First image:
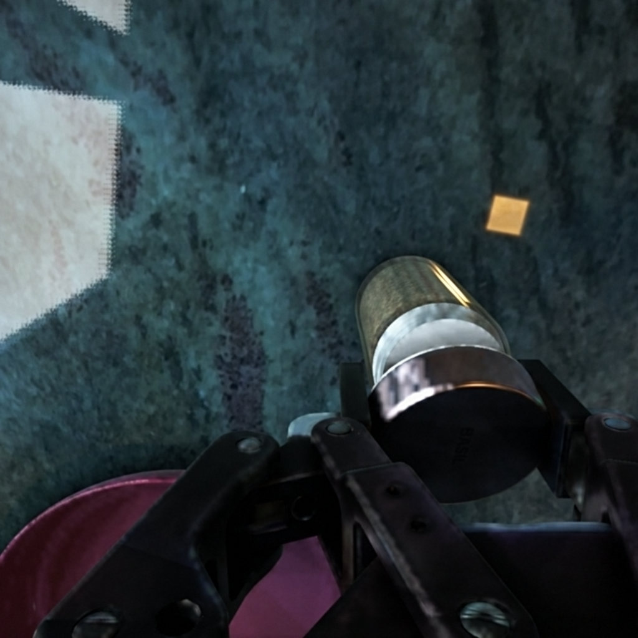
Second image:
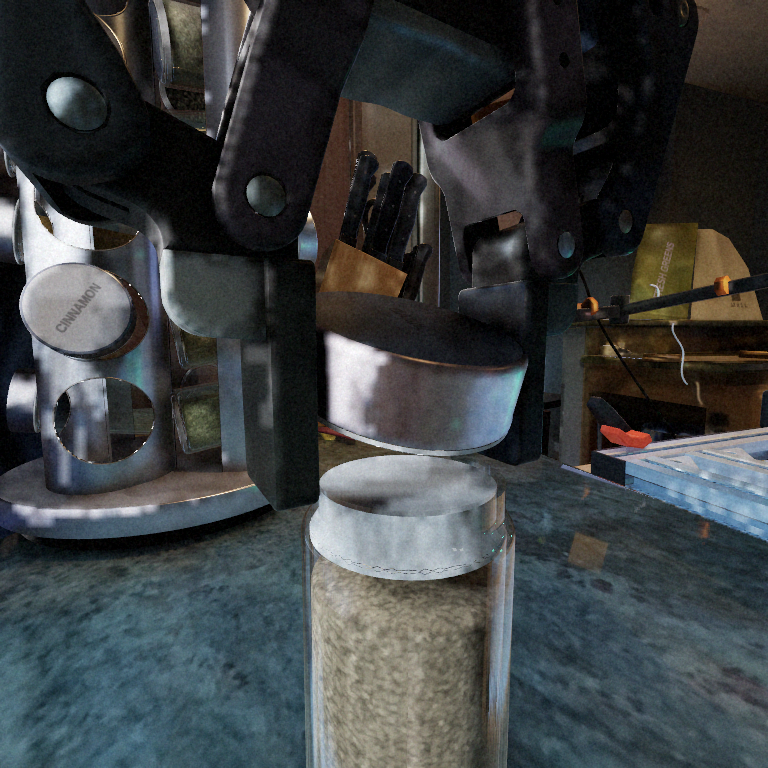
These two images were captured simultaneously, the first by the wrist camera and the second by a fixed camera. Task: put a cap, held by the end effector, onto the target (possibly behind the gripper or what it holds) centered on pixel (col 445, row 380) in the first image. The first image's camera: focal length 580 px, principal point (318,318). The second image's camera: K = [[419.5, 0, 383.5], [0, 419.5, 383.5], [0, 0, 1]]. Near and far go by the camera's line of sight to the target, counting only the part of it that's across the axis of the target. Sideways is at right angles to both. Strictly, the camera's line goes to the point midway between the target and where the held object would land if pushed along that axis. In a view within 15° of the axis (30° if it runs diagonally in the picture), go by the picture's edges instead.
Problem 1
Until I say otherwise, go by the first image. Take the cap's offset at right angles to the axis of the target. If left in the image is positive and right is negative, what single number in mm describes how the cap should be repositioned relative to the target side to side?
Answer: -2.8 mm

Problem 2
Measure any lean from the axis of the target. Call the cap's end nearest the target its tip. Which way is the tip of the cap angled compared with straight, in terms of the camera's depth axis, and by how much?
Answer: Toward the camera, 19°
